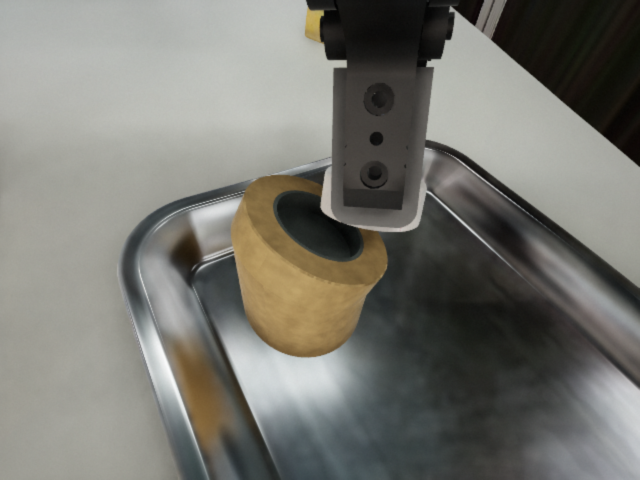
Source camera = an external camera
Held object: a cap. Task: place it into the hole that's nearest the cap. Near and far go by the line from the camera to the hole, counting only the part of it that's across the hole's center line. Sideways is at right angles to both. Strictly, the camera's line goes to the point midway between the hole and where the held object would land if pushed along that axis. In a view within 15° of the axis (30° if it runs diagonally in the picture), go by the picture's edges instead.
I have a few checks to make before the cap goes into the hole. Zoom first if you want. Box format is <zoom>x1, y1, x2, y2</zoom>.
<zoom>200, 150, 460, 410</zoom>
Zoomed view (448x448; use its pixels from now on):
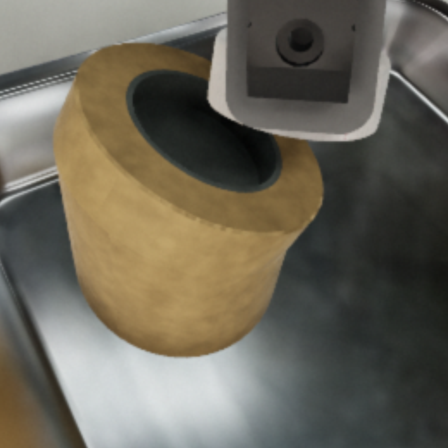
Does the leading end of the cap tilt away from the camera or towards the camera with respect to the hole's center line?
towards
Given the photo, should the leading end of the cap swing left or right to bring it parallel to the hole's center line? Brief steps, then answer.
Leading end at [292, 108]
10 mm back along its center line: [302, 56]
If it were straight, that would be at [322, 66]
The difference has a component of 22.3 px left
At about 5.59 px/mm, that's 22.3 / 5.59 = 4.0 mm
Its back end leans asin(4.0 / 10) = 24° that way, so its leading end points right
Answer: left
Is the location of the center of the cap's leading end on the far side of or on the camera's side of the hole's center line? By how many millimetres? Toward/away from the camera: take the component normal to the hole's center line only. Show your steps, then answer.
Leading end at [292, 108], hole at [207, 126]
Gap along the axis ≈ 16.4 mm
Pushed straight in, it lands at [249, 168]
Its miss has a component of 12.3 px towards the camera
Scale that way ≈ 2.56 px/mm
Offset = 12.3 / 2.56 = 4.8 mm
Answer: camera's side, 4.8 mm
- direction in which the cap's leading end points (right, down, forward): [-0.12, 0.92, 0.38]
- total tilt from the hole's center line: 25°
